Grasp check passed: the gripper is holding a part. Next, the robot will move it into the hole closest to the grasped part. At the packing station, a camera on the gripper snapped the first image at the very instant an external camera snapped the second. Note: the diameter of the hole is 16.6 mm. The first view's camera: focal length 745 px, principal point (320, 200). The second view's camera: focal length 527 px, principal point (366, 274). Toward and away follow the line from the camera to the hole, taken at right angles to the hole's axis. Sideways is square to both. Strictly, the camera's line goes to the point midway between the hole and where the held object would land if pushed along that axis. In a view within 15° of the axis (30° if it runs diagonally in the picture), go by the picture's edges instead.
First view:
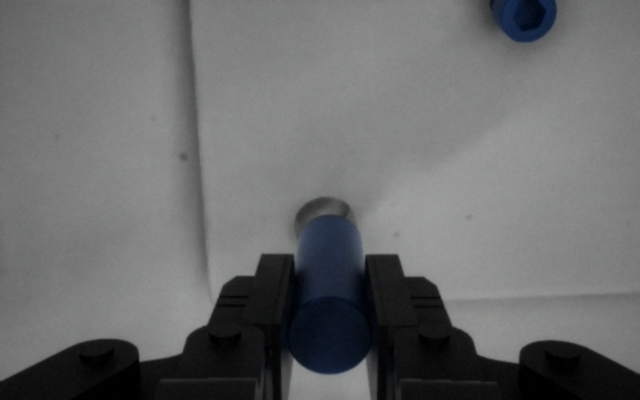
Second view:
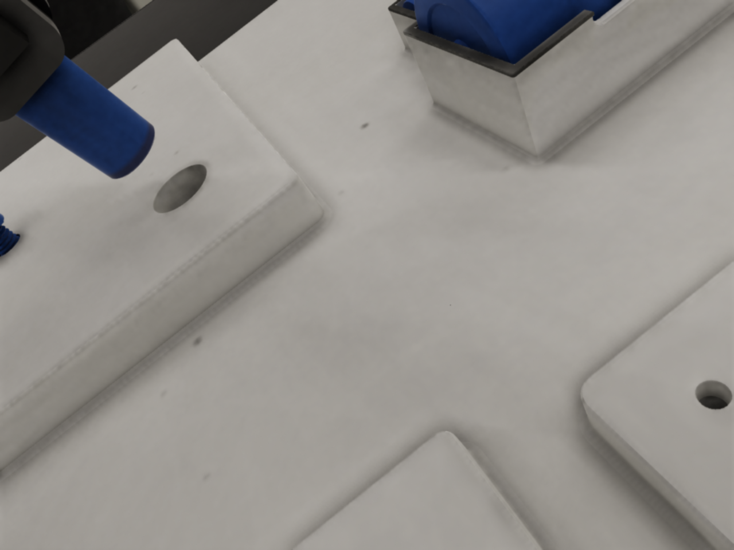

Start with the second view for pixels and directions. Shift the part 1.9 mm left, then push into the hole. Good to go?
Not yet. That move goes the wrong way. Tilt the part's tail end 9 degrees right and 4 degrees to the far side, pivoting on its leading end. Move the part 1.9 mm right. Then slide it straight in.
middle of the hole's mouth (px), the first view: (325, 225)
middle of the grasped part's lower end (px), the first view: (330, 244)
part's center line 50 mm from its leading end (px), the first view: (329, 336)
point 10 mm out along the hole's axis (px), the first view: (328, 243)
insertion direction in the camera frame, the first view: [-0.08, -0.42, 0.90]
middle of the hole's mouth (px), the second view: (179, 187)
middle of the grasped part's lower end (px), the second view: (132, 152)
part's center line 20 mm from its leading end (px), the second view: (53, 94)
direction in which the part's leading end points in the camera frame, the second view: [0.50, 0.43, 0.75]
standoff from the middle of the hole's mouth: 14.1 mm
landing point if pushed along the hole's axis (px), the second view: (173, 192)
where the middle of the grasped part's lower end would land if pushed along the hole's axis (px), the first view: (325, 219)
